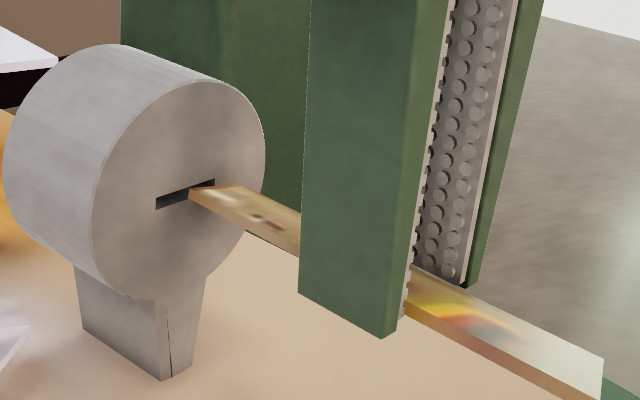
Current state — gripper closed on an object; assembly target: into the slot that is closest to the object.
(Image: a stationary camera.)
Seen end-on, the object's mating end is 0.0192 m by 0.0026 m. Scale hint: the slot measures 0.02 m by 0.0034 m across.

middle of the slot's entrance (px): (186, 193)
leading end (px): (213, 190)
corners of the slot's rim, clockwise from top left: (155, 197), (214, 178), (214, 189), (155, 210)
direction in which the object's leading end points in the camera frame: [-0.74, -0.35, 0.57]
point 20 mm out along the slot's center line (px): (242, 221)
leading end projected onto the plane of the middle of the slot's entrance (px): (198, 182)

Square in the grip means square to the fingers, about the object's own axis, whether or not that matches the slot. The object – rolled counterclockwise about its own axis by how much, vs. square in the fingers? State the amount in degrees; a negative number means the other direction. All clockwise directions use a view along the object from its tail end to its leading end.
-13

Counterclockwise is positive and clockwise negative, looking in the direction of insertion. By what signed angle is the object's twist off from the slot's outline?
-12°

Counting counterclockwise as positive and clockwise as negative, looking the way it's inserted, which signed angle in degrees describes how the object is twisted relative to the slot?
-12°

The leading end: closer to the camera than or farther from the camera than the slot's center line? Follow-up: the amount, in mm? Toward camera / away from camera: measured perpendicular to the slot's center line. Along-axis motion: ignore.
2.6 mm farther

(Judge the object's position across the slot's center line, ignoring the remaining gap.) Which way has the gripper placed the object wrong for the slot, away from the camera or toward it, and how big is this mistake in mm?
Away from the camera, 2.6 mm.

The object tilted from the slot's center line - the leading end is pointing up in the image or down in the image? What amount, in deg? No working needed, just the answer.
1 degree up

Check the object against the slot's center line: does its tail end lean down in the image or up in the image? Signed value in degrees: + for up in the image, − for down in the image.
-1

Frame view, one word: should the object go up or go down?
down

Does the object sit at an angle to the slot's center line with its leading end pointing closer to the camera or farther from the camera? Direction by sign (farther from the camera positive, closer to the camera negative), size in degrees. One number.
1
